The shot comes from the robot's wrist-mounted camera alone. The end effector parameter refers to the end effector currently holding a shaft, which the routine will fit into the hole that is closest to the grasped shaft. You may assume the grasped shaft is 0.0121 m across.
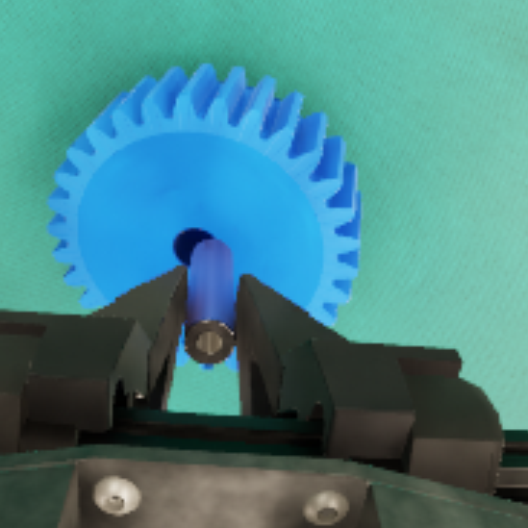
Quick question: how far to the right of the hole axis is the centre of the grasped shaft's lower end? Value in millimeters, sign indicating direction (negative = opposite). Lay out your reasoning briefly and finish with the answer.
Leading end at [212, 257], hole at [196, 249]
Gap along the axis ≈ 3.0 mm
Pushed straight in, it lands at [214, 252]
Its miss has a component of 17.3 px to the right
Scale that way ≈ 3.32 px/mm
Offset = 17.3 / 3.32 = 5.2 mm
Answer: +5.2
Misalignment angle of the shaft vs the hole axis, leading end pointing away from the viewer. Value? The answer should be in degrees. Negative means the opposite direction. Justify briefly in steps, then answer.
If it were straight, the shaft would be seen about 34° from end-on
It's seen about 21° from end-on
Its back end leans 34 - 21 = 13° toward the viewer, so its leading end points away from the viewer
Answer: +13
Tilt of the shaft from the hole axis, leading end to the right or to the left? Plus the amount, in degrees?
7° left
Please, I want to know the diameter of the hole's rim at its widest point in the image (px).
46
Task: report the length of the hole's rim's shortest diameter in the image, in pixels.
38
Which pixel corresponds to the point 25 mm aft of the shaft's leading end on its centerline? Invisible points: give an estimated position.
[211, 292]
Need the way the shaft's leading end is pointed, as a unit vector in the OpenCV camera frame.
[0.05, -0.45, 0.89]
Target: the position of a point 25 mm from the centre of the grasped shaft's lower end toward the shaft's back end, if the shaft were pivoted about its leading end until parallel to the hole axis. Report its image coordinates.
[193, 306]
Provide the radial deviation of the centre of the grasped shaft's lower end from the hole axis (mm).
5.4
